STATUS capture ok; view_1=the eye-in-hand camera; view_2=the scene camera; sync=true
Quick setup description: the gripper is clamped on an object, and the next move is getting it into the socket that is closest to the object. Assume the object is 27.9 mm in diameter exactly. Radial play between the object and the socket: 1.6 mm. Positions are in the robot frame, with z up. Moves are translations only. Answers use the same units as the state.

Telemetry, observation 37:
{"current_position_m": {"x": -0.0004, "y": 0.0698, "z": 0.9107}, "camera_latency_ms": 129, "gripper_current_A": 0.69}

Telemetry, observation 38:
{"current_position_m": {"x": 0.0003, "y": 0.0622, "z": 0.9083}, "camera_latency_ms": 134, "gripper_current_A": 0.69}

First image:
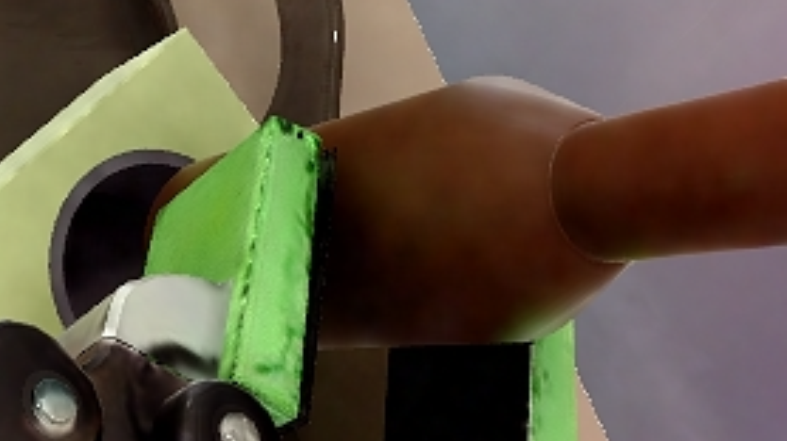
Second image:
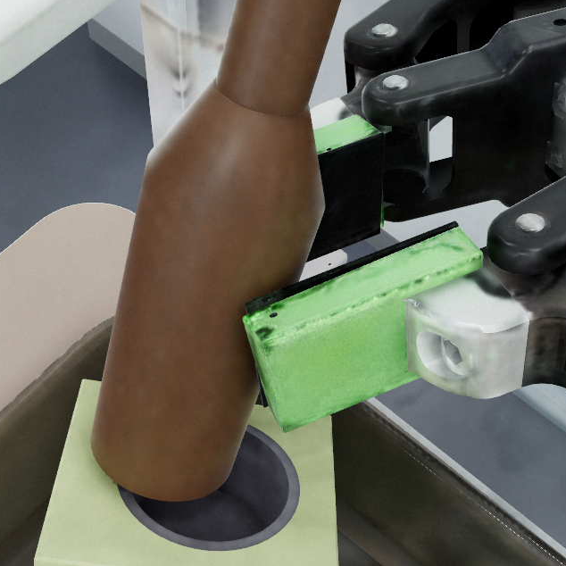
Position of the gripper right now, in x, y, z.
{"x": 0.0003, "y": 0.0622, "z": 0.9083}
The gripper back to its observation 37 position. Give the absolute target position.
{"x": -0.0004, "y": 0.0698, "z": 0.9107}
